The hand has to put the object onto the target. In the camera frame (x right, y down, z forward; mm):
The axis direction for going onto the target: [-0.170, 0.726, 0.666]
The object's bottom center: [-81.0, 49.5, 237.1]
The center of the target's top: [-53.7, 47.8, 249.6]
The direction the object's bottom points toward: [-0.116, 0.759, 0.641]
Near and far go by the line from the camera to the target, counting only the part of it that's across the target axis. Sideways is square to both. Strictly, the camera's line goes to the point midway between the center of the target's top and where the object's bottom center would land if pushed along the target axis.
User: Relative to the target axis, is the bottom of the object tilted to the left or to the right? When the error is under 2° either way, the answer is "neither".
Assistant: Right

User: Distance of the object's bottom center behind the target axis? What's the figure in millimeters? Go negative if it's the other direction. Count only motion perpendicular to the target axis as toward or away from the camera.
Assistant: -4.0

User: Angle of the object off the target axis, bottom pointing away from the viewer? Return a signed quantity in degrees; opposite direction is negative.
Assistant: -3

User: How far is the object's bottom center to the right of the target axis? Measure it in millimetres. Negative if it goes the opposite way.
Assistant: -29.8
